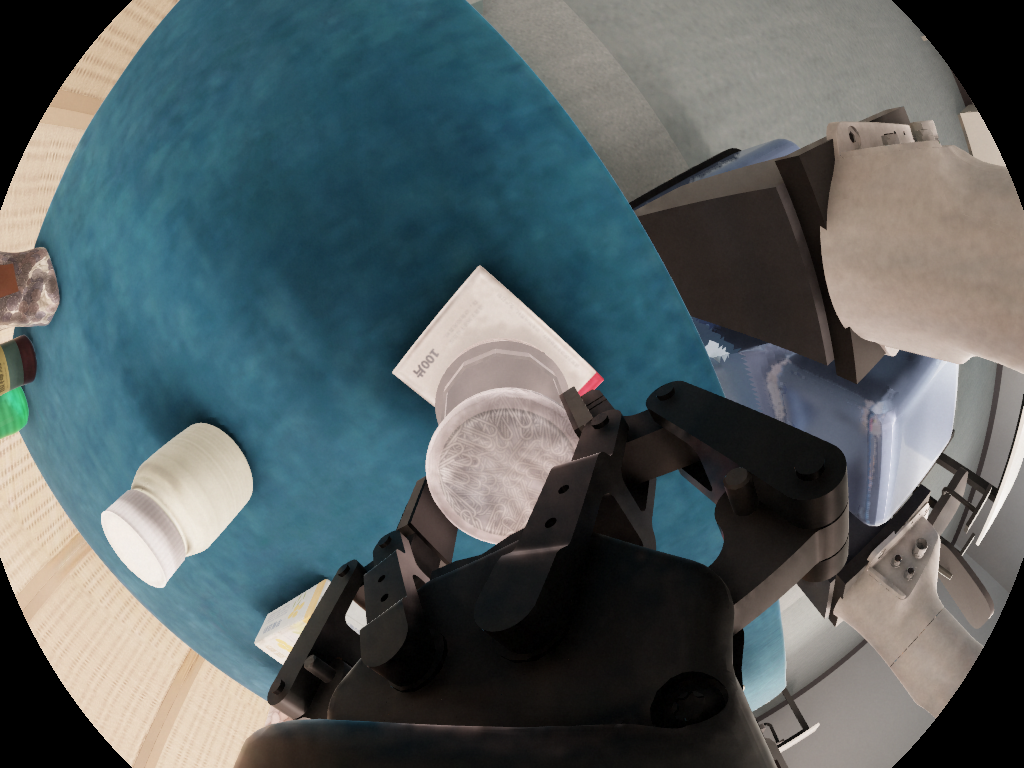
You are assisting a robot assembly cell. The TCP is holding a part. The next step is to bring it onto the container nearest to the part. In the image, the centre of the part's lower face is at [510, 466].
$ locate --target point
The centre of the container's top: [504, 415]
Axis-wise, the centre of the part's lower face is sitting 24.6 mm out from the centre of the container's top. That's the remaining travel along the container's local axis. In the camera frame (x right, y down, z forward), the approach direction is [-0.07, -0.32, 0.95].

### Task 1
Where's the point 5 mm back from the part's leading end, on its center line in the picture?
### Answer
[509, 471]
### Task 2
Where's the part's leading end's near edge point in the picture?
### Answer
[501, 387]
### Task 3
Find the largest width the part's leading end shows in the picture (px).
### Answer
159
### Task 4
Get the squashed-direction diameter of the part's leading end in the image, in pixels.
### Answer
145
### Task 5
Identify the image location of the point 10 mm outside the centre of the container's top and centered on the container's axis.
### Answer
[505, 425]
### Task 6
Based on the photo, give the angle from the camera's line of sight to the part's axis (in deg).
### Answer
23
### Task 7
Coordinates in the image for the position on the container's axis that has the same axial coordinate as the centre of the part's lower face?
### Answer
[507, 441]
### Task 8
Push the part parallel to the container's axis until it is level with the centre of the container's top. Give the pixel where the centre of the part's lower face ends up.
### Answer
[506, 438]
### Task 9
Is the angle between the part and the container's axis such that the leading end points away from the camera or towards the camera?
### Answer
Away
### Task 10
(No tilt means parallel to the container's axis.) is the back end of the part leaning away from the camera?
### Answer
no
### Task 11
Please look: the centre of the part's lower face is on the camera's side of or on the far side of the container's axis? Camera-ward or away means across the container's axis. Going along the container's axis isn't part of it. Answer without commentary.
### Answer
Far side
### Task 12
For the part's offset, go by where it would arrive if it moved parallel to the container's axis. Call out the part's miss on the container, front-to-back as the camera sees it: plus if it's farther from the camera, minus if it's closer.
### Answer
+11.1 mm
